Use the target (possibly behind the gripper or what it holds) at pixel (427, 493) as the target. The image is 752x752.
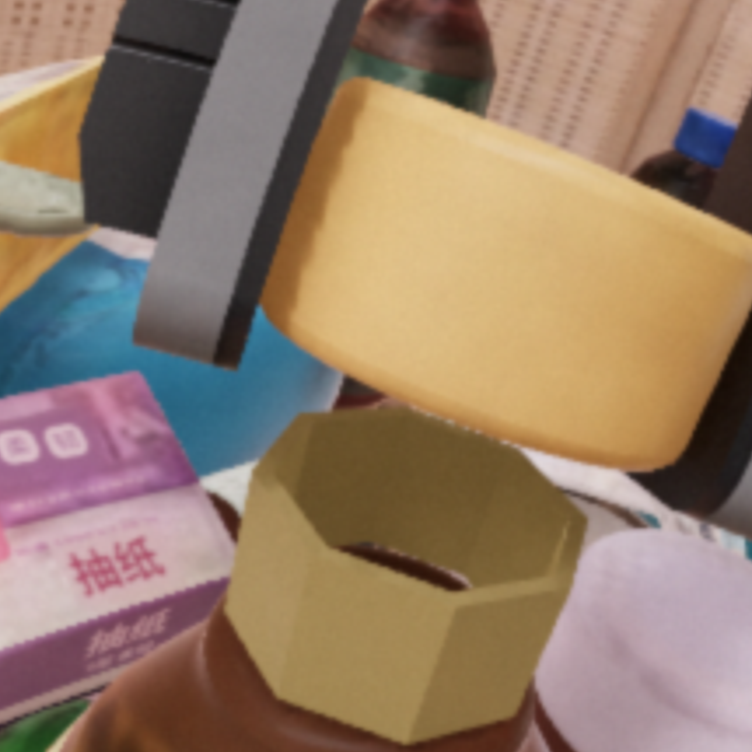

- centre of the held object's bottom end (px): x=467, y=371
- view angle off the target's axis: 59°
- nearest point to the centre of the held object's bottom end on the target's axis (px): x=467, y=374
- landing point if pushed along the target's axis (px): x=427, y=490
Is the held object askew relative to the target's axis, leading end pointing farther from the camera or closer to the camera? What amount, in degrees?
12° closer
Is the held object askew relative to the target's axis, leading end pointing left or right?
left
